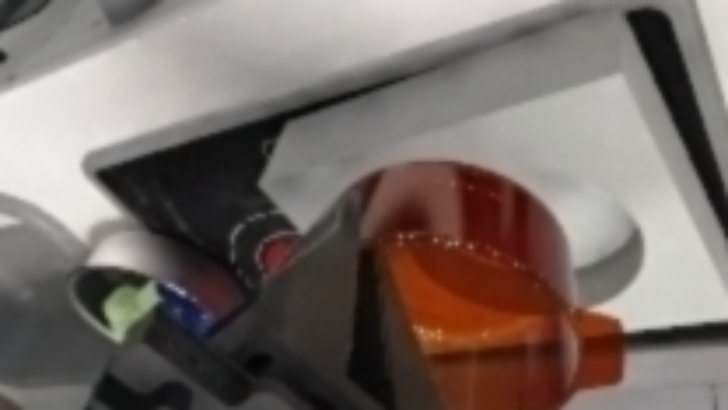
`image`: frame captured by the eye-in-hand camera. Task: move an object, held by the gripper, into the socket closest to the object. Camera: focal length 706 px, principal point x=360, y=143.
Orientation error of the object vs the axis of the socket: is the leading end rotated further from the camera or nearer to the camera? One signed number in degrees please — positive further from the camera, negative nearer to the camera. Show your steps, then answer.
If it were straight, the object would be seen about 53° from end-on
It's seen about 44° from end-on
Its back end leans 53 - 44 = 9° nearer to the camera, so its leading end points further from the camera
So: 9

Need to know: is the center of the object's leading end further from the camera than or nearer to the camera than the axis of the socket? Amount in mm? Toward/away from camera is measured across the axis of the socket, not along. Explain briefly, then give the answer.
Leading end at x=443, y=254, socket at x=518, y=247
Gap along the axis ≈ 20.1 mm
Pushed straight in, it lands at x=452, y=208
Its miss has a component of 27.9 px nearer to the camera
Scale that way ≈ 1.84 px/mm
Offset = 27.9 / 1.84 = 15.2 mm
So: 15.2 mm nearer
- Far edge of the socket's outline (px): x=505, y=312
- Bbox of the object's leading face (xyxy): [327, 157, 568, 334]
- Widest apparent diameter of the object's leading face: 245 px
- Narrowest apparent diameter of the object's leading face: 175 px
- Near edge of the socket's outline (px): x=535, y=166
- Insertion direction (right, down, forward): [0.24, -0.68, 0.70]
